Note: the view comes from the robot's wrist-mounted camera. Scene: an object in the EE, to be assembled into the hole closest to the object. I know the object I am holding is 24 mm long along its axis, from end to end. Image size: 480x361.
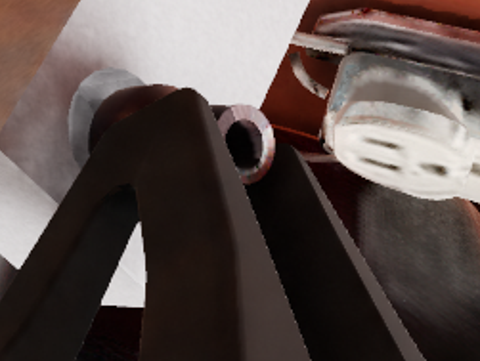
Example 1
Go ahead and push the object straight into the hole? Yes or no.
No. Swing the object's tail end 4 degrees up in the image and 7 degrees away from the camera, pivoting on its leading end. Move the object 2 mm up in the image. Then push it straight in.
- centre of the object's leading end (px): (130, 144)
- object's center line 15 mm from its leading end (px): (198, 146)
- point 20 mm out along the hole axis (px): (225, 122)
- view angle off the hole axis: 42 degrees
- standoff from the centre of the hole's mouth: 2 mm
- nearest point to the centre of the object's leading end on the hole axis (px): (128, 132)
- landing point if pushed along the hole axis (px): (122, 145)
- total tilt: 8 degrees
